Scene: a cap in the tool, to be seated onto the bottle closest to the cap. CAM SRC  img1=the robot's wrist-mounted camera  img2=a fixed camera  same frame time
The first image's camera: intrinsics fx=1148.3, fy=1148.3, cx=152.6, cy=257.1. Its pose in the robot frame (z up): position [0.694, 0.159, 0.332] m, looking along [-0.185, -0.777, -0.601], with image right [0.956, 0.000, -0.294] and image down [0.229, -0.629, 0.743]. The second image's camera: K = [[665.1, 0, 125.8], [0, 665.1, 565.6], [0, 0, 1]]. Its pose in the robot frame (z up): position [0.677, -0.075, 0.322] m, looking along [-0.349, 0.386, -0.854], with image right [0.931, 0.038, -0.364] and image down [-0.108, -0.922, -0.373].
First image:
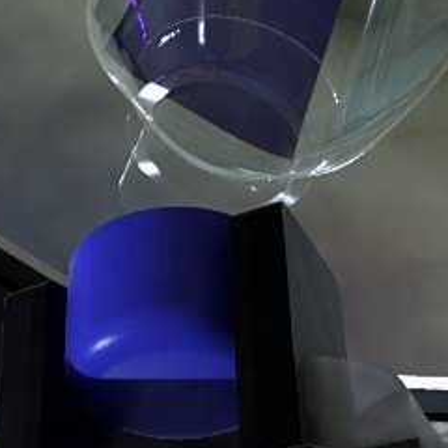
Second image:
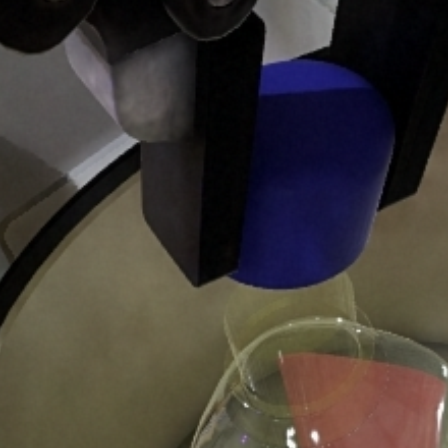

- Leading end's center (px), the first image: (177, 274)
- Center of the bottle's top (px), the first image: (196, 209)
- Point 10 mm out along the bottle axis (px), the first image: (178, 257)
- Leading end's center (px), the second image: (280, 223)
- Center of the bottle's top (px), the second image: (286, 306)
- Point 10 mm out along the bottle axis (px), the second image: (277, 268)
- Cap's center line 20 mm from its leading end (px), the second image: (297, 112)
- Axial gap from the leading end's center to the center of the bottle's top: 16 mm
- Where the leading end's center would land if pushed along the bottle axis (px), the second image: (293, 289)
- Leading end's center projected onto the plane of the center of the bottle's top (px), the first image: (207, 195)
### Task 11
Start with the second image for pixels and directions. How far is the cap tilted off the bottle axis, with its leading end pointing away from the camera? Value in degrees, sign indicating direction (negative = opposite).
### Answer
+3
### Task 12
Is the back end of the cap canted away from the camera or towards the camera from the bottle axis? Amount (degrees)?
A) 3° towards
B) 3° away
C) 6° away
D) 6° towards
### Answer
A
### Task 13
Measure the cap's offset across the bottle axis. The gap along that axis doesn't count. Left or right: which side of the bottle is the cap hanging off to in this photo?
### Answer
right
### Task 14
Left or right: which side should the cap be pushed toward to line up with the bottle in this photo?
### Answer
left
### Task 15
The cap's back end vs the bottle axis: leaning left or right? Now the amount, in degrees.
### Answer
Right, 16°
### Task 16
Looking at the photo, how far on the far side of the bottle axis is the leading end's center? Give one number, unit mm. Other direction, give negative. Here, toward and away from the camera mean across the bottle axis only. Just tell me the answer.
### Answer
+4
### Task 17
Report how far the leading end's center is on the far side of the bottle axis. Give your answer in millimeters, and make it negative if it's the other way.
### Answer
+4
